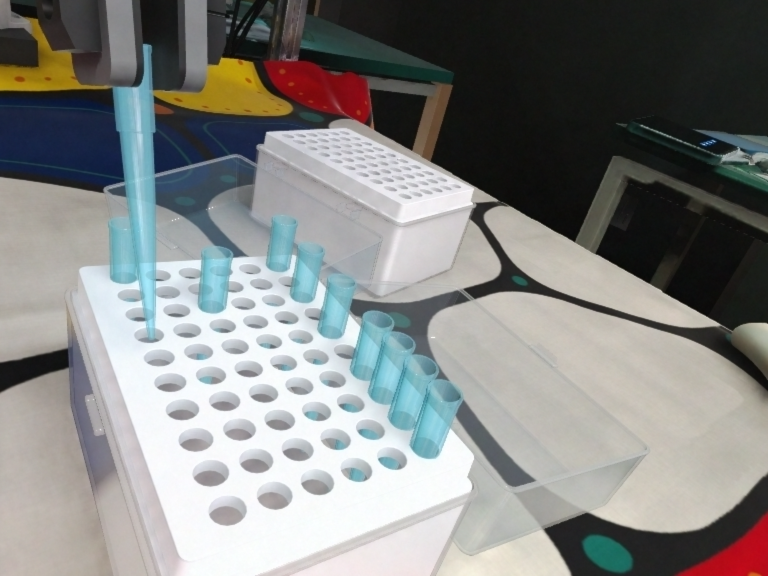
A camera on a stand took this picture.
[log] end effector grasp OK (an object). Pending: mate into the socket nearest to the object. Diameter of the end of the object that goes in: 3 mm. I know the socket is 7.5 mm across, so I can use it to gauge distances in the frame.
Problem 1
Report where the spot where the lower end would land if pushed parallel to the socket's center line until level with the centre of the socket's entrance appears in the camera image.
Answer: (150, 359)
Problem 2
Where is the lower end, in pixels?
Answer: (151, 338)
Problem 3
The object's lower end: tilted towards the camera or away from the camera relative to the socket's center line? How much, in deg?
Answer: towards, 14.6°
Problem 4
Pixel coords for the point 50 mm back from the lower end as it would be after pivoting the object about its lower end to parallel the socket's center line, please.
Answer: (164, 154)
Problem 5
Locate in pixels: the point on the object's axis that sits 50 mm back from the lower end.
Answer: (136, 140)
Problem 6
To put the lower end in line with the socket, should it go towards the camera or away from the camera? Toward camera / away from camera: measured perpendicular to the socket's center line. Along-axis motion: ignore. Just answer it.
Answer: away
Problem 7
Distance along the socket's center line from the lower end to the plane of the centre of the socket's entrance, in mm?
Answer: 6.8 mm
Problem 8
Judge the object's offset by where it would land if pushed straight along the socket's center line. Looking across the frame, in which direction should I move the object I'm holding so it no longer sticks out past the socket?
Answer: To the right.
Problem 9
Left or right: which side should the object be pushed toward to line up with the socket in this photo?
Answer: right
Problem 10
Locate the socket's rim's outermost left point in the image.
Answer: (144, 356)
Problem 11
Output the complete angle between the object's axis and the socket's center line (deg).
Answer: 16.3°
